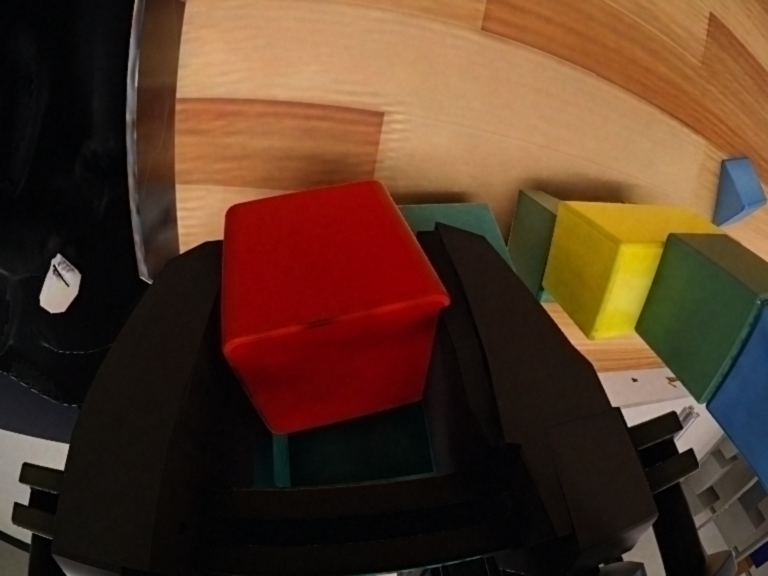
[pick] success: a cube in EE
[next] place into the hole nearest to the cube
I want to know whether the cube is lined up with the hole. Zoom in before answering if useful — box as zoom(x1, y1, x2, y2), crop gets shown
zoom(150, 186, 540, 576)
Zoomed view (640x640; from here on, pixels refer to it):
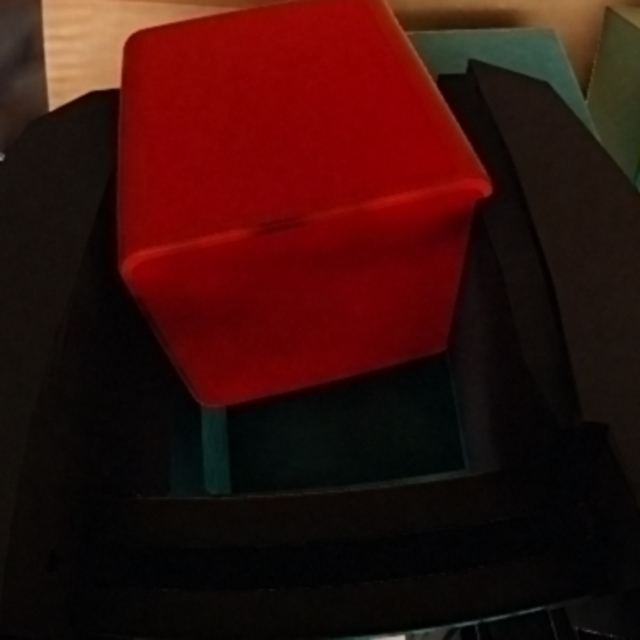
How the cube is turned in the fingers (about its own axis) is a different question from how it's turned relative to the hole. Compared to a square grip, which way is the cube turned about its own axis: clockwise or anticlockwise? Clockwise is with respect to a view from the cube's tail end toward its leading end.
anticlockwise
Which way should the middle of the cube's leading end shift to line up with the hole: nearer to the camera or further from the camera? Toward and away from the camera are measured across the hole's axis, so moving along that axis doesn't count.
nearer
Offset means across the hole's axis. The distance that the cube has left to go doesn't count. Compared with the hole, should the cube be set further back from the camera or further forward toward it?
Further forward
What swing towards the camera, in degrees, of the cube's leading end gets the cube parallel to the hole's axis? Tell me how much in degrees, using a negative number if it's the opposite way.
-12
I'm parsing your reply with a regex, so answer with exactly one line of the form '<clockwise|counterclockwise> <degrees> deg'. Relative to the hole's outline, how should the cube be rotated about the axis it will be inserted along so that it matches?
clockwise 9 deg
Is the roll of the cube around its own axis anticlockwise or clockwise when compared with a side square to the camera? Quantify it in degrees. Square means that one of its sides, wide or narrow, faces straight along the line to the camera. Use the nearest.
anticlockwise, 5°
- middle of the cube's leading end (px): (301,275)
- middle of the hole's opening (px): (334,346)
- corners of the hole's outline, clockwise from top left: (199,233), (445,213), (492,465), (205,493)
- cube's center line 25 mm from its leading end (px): (278,120)
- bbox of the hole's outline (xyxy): [199, 213, 492, 493]
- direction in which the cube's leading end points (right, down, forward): [-0.02, 0.70, 0.72]
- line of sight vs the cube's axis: 34°
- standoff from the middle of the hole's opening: 5.3 mm
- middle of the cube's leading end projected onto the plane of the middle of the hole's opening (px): (304,291)
